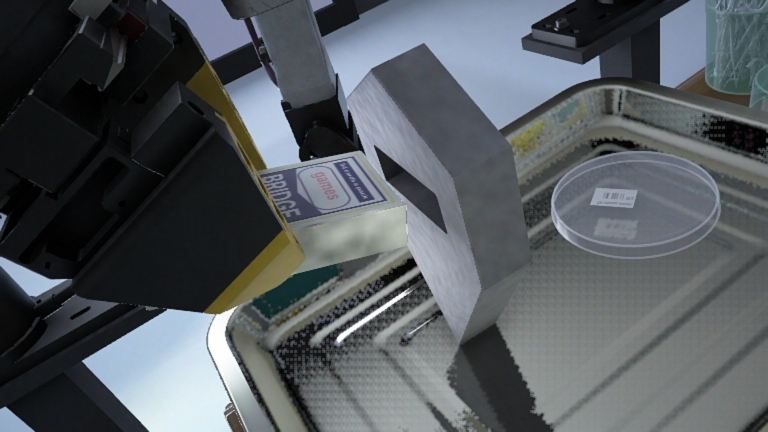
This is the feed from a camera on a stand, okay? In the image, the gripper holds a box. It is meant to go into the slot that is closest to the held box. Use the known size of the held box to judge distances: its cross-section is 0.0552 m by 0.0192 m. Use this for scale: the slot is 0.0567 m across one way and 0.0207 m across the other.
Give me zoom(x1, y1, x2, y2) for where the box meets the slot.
zoom(270, 80, 540, 350)
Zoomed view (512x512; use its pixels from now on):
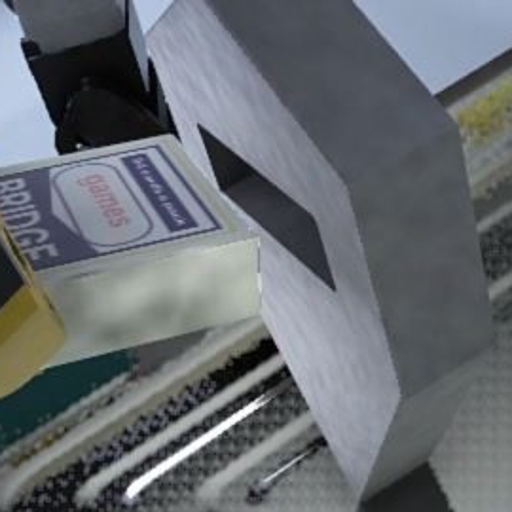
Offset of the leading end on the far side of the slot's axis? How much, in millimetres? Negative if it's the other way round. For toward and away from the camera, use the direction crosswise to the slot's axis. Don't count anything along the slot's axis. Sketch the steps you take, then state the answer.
Leading end at (215, 216), slot at (261, 202)
Gap along the axis ≈ 11.4 mm
Pushed straight in, it lands at (258, 193)
Its miss has a component of 1.5 px to the near side
Scale that way ≈ 1.2 px/mm
Offset = 1.5 / 1.2 = 1.2 mm
Final answer: -1.2
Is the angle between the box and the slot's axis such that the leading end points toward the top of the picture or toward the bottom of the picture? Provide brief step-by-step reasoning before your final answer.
Leading end at (215, 216)
30 mm back along its center line: (83, 245)
If it were straight, that would be at (96, 281)
The difference has a component of 37.0 px toward the top of the picture
At about 4.65 px/mm, that's 37.0 / 4.65 = 8.0 mm
Its rear end leans asin(8.0 / 30) = 15° that way, so its leading end points toward the bottom of the picture
Final answer: Down
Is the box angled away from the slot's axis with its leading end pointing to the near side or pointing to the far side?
Far side
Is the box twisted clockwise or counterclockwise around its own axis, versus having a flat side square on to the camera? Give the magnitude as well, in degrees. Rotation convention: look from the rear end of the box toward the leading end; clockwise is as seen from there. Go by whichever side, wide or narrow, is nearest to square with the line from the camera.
30° clockwise
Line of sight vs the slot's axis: 74°
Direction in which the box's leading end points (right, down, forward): [0.94, -0.22, 0.26]
